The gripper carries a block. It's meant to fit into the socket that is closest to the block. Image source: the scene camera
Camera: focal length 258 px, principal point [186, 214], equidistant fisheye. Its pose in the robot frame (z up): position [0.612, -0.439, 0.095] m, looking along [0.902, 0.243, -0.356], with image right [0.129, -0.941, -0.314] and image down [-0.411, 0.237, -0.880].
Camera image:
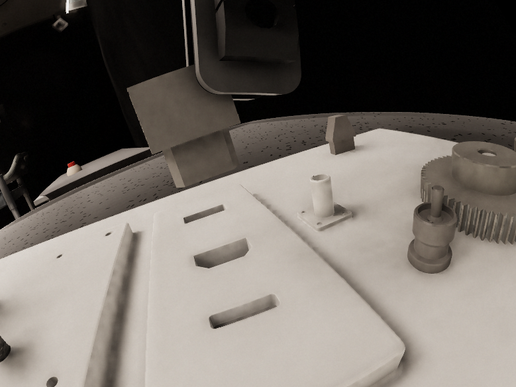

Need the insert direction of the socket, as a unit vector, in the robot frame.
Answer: [0.00, 0.00, -1.00]
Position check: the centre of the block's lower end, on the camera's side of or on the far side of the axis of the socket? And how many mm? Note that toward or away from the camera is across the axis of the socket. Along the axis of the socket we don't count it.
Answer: camera's side, 7.0 mm
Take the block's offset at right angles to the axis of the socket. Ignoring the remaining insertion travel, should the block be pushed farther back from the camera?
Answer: Yes.
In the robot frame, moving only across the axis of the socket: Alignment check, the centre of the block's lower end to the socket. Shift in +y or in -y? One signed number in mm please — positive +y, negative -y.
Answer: 3.3
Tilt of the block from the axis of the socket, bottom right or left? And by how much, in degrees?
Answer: right, 1°
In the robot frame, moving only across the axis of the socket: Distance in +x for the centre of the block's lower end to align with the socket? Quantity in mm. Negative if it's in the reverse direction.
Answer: 6.6
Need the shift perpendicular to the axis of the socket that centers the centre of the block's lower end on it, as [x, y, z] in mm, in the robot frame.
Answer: [6.6, 3.3, 0.0]
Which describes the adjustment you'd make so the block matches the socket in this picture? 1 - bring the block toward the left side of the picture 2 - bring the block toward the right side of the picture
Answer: 1
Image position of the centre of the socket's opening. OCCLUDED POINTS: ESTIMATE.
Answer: [223, 253]
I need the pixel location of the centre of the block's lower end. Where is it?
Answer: [206, 174]
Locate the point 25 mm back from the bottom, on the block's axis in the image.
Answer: [172, 79]
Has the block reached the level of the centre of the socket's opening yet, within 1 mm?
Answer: no
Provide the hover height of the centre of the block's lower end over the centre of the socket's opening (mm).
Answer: 27.8 mm
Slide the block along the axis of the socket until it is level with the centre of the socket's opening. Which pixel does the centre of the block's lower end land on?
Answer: [233, 263]
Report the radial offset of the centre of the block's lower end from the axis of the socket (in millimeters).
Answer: 7.4 mm
